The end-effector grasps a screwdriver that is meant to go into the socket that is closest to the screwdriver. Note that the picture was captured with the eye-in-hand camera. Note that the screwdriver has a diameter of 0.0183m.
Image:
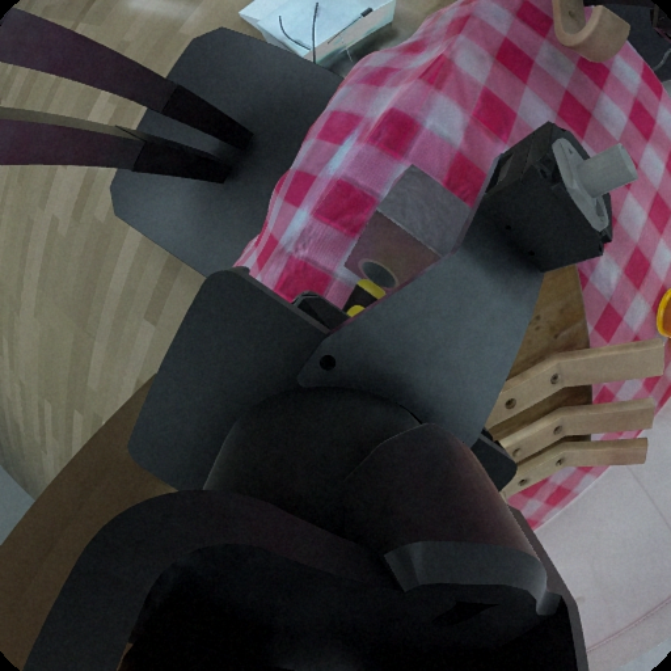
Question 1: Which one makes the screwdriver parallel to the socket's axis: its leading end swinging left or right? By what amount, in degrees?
2 deg left

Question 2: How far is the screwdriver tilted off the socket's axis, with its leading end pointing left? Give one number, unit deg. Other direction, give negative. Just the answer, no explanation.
-2

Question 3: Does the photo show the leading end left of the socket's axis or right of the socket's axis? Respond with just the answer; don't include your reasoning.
Right

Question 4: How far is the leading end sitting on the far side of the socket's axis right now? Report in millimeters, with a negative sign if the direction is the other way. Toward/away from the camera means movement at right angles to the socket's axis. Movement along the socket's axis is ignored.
+6

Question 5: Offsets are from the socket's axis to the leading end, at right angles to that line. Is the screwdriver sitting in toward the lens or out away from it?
out

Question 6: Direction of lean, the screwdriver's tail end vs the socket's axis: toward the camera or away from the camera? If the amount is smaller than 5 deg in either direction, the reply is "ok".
Away

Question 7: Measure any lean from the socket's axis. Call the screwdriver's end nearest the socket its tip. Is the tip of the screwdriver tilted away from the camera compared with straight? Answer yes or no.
no

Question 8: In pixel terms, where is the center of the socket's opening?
x=378, y=275

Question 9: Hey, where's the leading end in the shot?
x=376, y=285

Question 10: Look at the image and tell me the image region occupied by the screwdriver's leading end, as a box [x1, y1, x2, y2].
[364, 276, 389, 294]

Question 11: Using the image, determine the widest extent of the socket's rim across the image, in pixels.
39

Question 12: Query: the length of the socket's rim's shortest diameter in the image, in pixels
17

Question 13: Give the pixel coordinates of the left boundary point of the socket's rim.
x=362, y=264

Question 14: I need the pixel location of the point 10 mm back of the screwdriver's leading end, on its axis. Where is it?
x=365, y=300

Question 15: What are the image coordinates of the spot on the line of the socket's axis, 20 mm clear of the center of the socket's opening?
x=357, y=305

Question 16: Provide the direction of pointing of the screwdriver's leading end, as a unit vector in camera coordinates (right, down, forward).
[0.58, -0.80, -0.16]

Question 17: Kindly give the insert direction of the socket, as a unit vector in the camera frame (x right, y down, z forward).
[0.55, -0.80, 0.23]

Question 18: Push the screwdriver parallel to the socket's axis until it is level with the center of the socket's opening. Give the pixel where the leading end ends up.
x=379, y=281

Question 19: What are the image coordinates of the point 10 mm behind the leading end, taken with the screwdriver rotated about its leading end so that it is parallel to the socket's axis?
x=366, y=300
